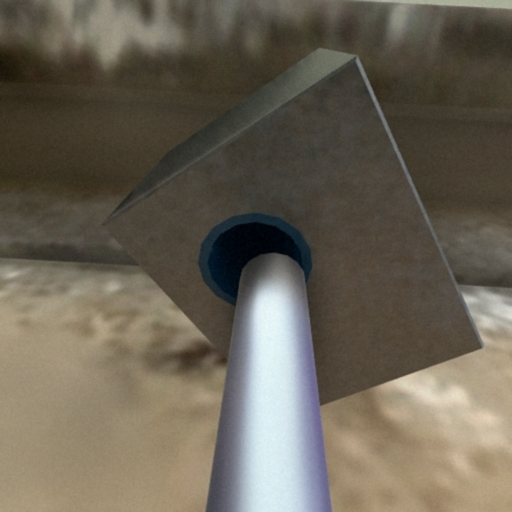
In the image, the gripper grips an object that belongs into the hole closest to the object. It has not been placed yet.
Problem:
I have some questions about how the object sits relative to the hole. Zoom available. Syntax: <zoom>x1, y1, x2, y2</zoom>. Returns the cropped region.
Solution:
<zoom>130, 140, 400, 410</zoom>
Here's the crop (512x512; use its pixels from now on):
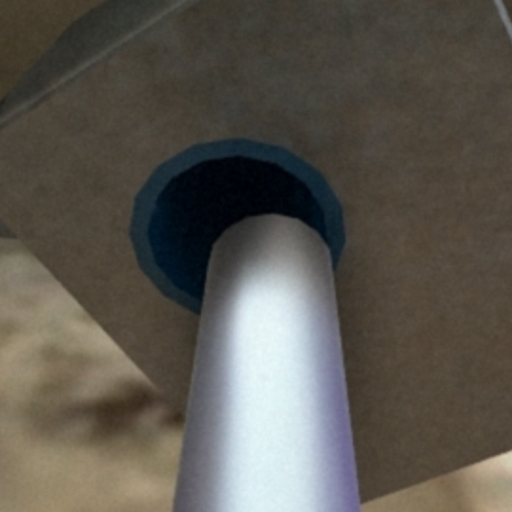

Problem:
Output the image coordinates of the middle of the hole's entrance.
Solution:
(237, 237)

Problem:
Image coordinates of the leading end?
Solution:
(270, 266)

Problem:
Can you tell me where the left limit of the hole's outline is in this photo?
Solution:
(147, 233)

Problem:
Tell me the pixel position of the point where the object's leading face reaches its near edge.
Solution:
(273, 213)

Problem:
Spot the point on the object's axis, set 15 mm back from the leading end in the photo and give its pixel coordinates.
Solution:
(268, 384)

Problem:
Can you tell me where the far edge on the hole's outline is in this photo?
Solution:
(235, 308)

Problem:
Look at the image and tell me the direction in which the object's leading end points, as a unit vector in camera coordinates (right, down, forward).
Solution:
[0.05, -0.52, 0.86]

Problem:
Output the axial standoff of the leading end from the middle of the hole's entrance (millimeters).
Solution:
1.3 mm

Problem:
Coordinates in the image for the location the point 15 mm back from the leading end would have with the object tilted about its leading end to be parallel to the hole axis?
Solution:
(270, 383)

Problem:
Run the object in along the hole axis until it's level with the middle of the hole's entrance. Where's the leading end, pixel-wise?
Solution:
(270, 258)

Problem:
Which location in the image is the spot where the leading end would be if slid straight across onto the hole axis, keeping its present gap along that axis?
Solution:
(236, 245)

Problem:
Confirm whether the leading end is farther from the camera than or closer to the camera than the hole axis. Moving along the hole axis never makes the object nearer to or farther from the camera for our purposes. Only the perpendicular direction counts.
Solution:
farther

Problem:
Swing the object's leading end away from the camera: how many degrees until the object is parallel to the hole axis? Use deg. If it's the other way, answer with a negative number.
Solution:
0
